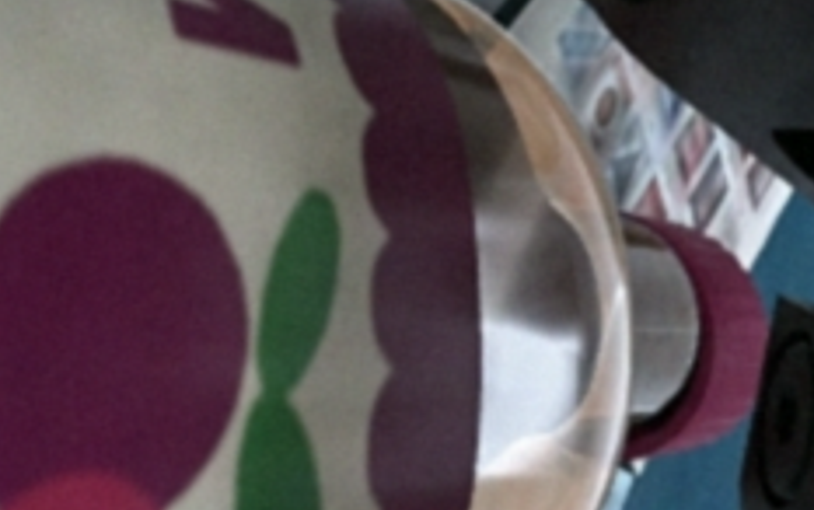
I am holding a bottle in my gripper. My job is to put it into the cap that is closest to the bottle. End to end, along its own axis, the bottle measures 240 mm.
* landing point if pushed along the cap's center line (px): [615, 316]
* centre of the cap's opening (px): [600, 331]
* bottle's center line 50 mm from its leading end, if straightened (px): [336, 318]

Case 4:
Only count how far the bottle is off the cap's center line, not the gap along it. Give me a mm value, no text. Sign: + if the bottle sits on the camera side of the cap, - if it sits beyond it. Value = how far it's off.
2.3

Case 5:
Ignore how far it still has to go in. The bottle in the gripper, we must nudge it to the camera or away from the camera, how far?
Away from the camera, 2.3 mm.
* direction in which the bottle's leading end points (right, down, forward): [0.59, 0.21, 0.78]

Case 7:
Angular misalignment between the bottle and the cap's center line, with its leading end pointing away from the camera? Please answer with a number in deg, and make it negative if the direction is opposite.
+2

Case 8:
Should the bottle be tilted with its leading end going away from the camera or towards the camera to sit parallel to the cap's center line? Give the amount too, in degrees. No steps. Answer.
towards, 2 deg
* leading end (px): [600, 317]

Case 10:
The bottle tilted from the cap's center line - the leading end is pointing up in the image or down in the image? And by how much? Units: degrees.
0 deg
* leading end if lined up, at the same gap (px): [584, 331]
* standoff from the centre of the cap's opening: 4.1 mm
